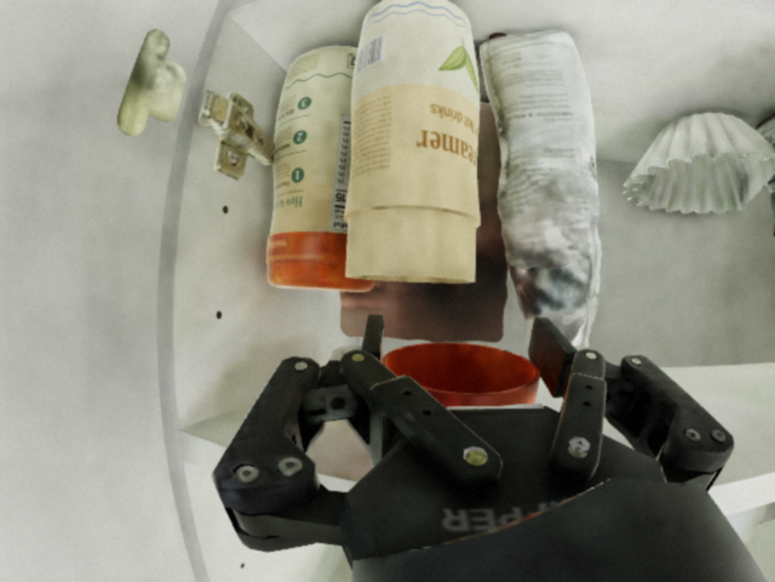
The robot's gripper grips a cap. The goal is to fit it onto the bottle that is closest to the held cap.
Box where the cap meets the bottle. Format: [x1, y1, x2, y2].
[230, 130, 640, 540]
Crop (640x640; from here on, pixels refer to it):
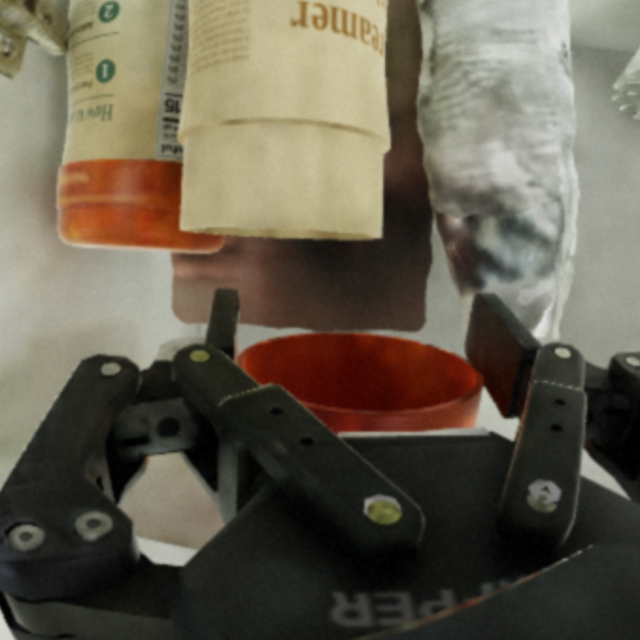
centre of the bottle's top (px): (281, 234)
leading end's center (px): (360, 364)
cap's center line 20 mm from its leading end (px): (353, 425)
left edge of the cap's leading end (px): (234, 356)
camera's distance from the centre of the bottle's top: 18.8 cm
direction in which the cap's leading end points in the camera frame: [0.04, -0.99, -0.12]
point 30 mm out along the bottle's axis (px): (278, 322)
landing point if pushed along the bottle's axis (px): (366, 233)
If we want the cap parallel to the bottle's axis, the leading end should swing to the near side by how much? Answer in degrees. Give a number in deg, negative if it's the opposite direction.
-7
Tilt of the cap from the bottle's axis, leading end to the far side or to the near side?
near side
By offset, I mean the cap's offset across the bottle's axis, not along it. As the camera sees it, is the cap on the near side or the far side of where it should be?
the near side
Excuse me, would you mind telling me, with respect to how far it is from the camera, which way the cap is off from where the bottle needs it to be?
Too near the camera
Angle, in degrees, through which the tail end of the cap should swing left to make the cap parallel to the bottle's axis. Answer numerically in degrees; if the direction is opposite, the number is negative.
-1
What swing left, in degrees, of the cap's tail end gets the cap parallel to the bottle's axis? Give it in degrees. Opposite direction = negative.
-1
